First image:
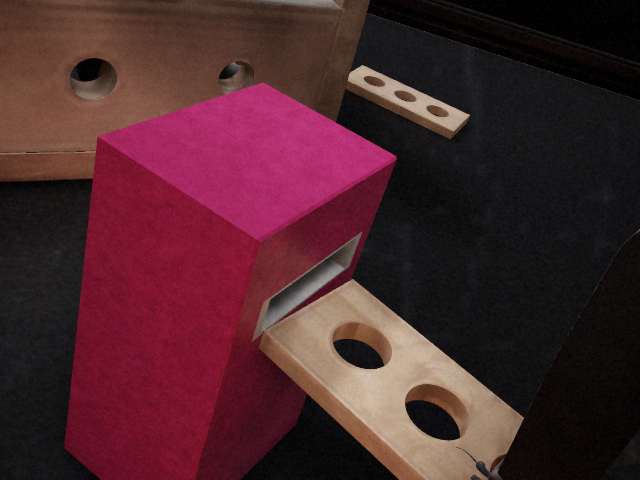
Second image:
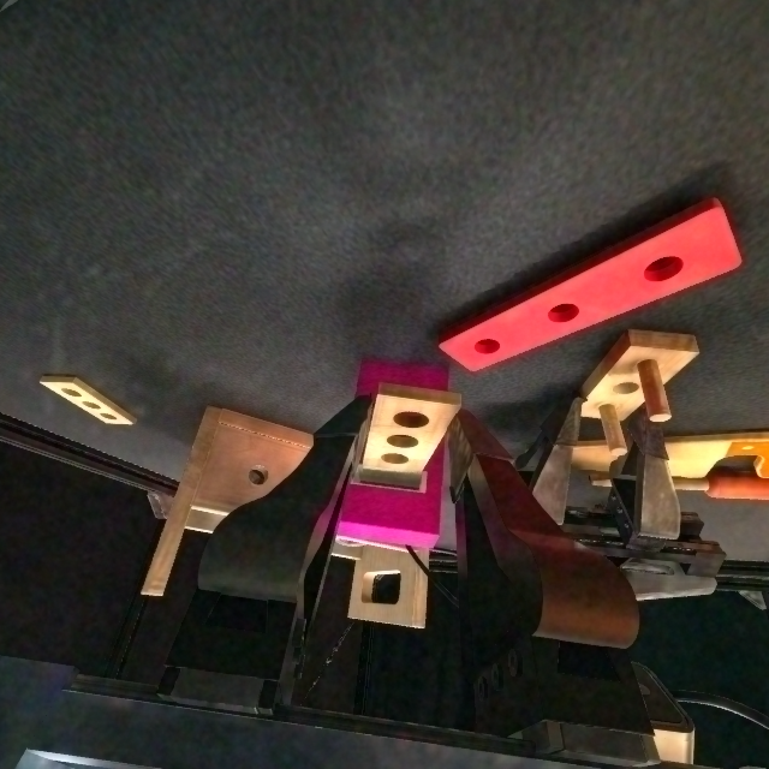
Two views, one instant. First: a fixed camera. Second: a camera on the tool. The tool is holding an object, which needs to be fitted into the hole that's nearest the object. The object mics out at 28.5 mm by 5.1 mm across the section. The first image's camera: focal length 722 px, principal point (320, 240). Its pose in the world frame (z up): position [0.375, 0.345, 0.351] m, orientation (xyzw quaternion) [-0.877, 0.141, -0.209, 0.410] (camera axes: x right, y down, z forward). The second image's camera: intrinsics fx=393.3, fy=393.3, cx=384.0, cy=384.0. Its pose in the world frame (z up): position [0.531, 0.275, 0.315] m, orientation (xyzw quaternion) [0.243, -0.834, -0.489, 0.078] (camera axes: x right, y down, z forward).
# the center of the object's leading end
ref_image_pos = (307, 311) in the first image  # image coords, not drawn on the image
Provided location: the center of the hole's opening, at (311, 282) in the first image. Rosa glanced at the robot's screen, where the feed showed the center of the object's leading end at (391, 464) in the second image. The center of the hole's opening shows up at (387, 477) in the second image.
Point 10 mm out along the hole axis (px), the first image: (350, 307)
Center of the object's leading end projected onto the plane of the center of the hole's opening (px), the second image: (392, 465)
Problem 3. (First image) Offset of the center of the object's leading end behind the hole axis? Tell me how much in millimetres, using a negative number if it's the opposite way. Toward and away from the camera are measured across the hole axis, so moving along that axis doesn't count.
+2.8
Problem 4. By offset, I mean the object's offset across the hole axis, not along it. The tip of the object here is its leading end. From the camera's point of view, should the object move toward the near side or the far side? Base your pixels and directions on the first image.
Toward the near side.
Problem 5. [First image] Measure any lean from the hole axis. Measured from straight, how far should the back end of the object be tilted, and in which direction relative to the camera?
5°, away from the camera
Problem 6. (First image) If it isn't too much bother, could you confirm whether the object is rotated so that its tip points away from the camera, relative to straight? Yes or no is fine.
Yes
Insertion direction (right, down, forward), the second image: [0.02, 0.51, 0.86]
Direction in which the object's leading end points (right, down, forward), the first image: [-0.71, -0.57, 0.41]
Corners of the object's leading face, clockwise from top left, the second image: (363, 455), (421, 463), (420, 473), (362, 465)
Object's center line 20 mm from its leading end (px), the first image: (377, 372)
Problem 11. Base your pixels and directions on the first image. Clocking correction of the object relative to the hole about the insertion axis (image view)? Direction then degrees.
CW 2 deg
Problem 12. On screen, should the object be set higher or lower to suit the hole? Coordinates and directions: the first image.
higher
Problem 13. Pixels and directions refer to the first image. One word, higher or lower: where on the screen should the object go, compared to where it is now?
higher
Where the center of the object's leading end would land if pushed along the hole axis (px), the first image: (300, 306)
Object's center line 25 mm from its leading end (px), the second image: (399, 444)
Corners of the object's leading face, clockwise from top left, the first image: (262, 329), (352, 278), (346, 295), (256, 347)
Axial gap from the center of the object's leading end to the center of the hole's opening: 1.9 mm
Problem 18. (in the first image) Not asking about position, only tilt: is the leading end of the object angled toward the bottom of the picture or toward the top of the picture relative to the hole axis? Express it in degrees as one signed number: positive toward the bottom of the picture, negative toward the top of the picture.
-7
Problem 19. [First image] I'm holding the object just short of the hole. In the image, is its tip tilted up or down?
Up
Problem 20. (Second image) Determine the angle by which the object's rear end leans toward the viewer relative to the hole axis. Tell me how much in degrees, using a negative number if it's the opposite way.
0
